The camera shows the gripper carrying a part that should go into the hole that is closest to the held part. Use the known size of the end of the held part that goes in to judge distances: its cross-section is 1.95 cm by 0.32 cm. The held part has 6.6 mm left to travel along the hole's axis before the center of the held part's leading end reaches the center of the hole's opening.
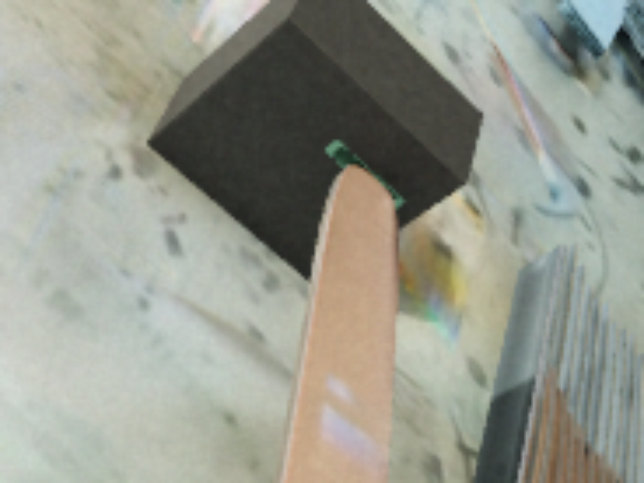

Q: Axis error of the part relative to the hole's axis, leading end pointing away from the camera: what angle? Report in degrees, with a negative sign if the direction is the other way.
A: 13.8
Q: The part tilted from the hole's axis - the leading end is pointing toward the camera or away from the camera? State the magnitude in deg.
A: 13.8° away
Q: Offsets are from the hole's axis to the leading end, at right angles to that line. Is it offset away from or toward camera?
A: Toward
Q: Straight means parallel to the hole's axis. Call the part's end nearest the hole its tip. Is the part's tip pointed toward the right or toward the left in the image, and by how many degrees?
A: Toward the left, 5.2°
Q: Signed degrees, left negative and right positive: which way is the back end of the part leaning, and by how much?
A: +5.2°
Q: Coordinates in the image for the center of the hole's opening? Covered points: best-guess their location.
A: (364, 175)
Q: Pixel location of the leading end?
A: (368, 180)
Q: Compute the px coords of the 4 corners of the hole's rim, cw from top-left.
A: (330, 154), (341, 145), (398, 197), (387, 205)
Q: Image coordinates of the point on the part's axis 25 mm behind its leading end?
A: (363, 225)
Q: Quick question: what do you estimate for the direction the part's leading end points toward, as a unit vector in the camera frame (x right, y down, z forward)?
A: [0.04, -0.47, 0.88]
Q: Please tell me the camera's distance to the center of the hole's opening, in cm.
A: 33.3 cm
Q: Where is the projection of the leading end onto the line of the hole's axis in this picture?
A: (359, 191)
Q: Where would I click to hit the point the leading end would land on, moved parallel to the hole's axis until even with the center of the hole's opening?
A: (373, 165)
